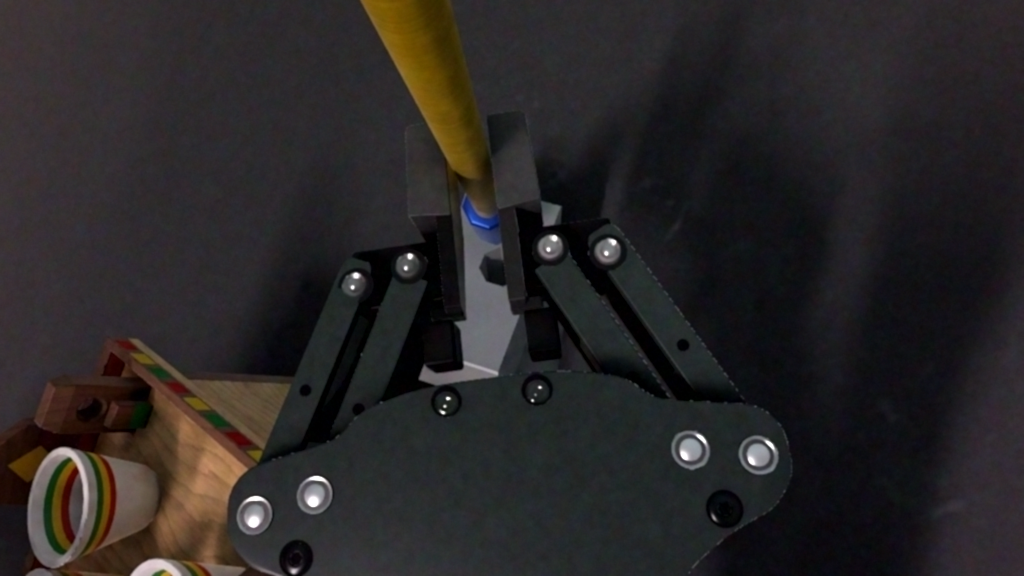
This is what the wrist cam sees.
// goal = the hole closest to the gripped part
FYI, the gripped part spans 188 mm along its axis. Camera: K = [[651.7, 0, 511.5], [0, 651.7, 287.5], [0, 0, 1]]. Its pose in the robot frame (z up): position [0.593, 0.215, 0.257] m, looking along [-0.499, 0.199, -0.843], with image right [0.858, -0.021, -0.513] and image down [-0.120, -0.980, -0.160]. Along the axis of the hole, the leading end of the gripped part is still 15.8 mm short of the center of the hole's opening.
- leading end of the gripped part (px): (495, 223)
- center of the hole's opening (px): (501, 266)
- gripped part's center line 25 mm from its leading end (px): (491, 212)
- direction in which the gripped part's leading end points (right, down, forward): [0.03, 0.04, 1.00]
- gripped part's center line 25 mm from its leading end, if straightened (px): (491, 179)
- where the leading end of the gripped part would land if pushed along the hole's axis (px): (497, 247)

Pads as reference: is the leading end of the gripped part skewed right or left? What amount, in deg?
0°

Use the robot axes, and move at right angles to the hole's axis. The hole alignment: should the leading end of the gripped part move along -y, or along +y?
-y

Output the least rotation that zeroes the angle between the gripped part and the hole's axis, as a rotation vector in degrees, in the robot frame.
[-22, 0, 12]

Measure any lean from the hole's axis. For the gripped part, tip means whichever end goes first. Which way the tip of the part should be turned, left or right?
It should be turned to the left.

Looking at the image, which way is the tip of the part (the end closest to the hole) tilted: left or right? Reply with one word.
right

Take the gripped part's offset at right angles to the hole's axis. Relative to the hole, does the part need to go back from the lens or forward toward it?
Forward toward the lens, 8.1 mm.

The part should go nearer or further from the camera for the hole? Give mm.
Nearer, 8.1 mm.

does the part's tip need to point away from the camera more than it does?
no

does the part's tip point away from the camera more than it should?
yes

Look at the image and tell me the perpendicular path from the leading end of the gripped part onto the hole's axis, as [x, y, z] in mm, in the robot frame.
[2.4, -7.7, 1.2]

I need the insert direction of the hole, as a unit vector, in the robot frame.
[-0.47, -0.28, -0.84]
